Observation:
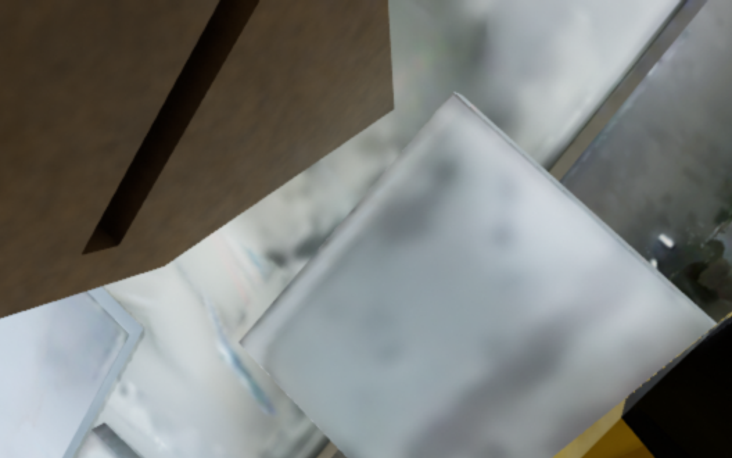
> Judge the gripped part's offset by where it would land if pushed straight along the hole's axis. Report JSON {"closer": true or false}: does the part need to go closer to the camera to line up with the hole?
{"closer": true}
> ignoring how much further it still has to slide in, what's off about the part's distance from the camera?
it's too far
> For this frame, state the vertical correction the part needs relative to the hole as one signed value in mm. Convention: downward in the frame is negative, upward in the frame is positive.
-4.7 mm
